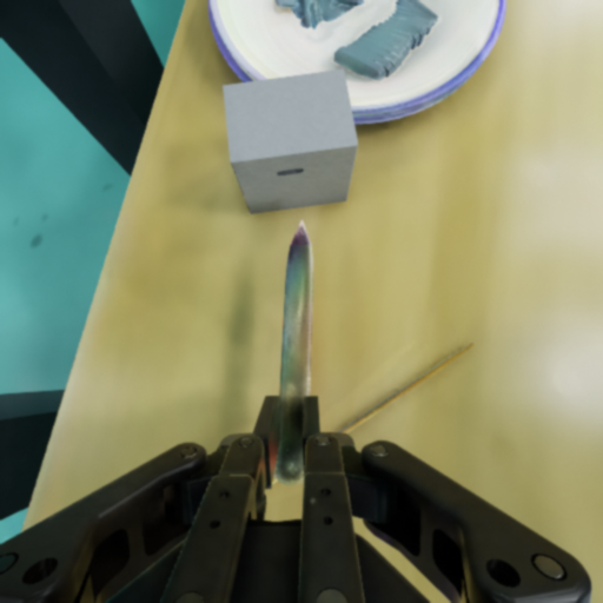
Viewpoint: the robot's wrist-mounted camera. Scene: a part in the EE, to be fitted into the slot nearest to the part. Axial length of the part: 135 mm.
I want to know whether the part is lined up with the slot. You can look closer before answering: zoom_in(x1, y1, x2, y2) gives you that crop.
zoom_in(190, 160, 380, 350)
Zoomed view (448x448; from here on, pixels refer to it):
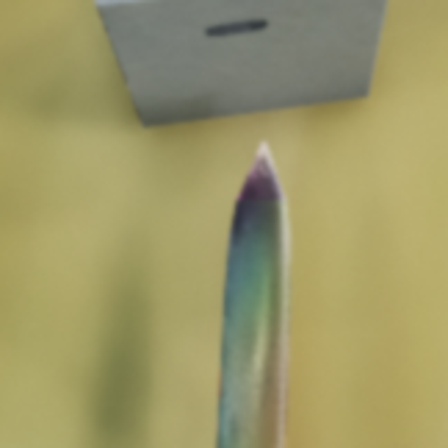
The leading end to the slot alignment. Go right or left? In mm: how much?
Left, 3 mm
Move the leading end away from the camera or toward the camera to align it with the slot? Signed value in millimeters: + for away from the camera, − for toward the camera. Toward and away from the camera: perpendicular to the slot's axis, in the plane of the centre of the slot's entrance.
-4
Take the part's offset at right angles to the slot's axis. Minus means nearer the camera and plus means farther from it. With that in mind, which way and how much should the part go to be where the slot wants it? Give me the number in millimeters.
-4 mm
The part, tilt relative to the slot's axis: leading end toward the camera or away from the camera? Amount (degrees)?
Away, 1.0 degrees
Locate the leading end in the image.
[264, 141]
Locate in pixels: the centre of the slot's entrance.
[235, 28]
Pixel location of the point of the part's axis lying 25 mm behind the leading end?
[259, 241]
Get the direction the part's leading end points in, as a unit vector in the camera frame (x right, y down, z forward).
[0.04, -0.97, 0.22]
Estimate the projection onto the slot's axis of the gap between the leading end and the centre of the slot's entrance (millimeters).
28 mm
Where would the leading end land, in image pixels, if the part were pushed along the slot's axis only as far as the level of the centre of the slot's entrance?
[248, 35]
